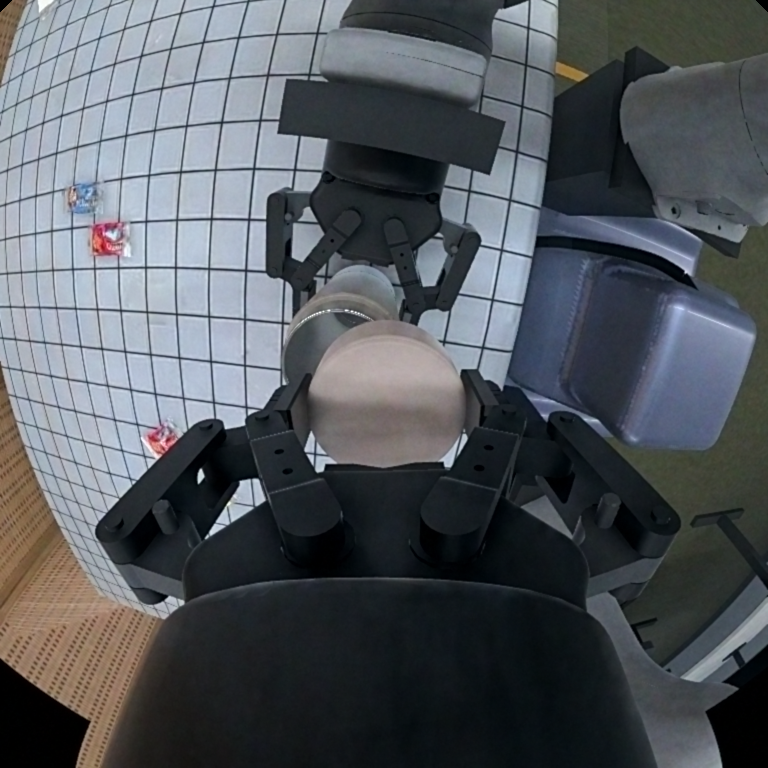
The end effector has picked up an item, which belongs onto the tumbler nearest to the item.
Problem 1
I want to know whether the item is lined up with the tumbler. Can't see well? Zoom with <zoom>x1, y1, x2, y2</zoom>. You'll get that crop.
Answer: <zoom>190, 260, 510, 580</zoom>
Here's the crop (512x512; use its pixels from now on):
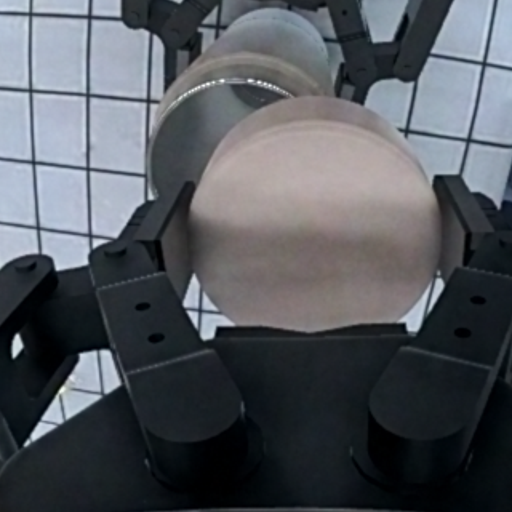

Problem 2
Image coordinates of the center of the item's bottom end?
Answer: [314, 206]

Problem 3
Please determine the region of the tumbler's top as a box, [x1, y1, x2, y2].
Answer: [144, 77, 335, 256]

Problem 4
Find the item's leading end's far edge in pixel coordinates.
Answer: [299, 300]

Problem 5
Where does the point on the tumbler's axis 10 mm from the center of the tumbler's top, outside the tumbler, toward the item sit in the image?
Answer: [234, 184]

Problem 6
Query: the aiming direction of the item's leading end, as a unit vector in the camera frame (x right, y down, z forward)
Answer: [0.00, -0.40, 0.92]

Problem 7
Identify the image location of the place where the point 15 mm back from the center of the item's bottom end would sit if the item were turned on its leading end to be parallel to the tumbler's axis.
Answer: [314, 230]

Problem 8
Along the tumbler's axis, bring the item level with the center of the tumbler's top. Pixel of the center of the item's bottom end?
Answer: [314, 192]

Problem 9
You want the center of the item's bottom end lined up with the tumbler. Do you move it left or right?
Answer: Left

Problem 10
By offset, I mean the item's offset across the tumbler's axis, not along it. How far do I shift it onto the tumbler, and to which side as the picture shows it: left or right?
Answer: 22.8 mm to the left

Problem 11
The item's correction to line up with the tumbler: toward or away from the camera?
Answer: Toward
